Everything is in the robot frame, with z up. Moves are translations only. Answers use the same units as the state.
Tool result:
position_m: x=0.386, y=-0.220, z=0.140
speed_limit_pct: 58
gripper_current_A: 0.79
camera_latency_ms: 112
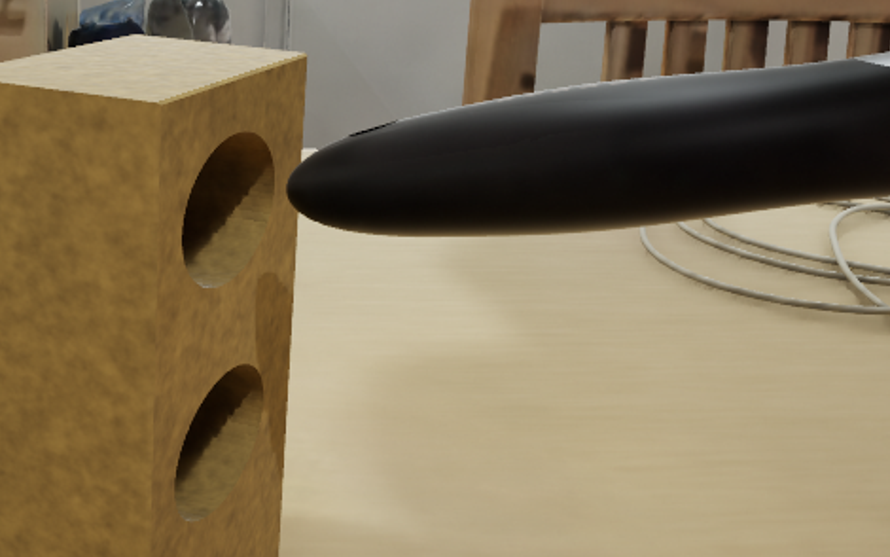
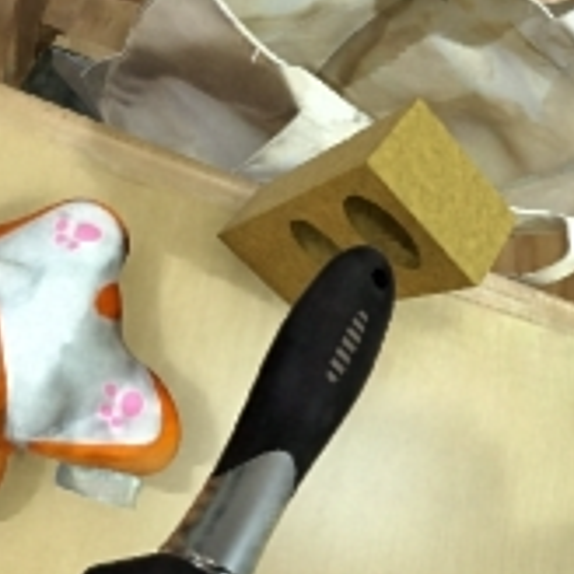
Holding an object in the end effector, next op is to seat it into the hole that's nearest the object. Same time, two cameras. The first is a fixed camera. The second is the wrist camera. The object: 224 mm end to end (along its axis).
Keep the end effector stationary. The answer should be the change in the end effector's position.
x=0.000, y=0.000, z=0.000
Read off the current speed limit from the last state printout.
58%
